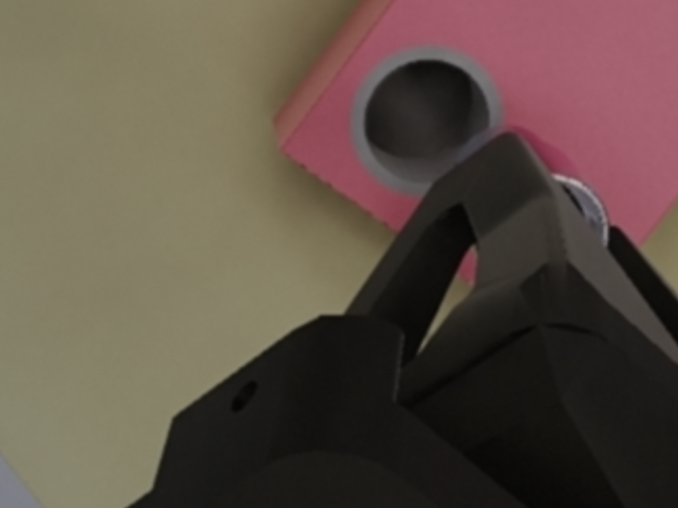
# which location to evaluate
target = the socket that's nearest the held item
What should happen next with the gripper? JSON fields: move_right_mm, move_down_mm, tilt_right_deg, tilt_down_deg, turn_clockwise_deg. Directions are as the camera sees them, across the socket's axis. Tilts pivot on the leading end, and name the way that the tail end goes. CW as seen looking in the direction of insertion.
{"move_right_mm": -9.9, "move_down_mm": -6.3, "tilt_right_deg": -1, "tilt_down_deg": -5, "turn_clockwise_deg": 0}
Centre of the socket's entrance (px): (427, 121)
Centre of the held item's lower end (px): (502, 172)
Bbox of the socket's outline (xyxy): [364, 59, 489, 182]
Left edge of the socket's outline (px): (363, 123)
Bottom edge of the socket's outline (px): (427, 183)
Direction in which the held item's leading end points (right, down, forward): [-0.15, -0.29, 0.95]
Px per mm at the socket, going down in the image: 6.8
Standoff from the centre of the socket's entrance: 6.0 mm
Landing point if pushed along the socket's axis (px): (495, 162)
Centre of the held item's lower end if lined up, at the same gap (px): (433, 131)
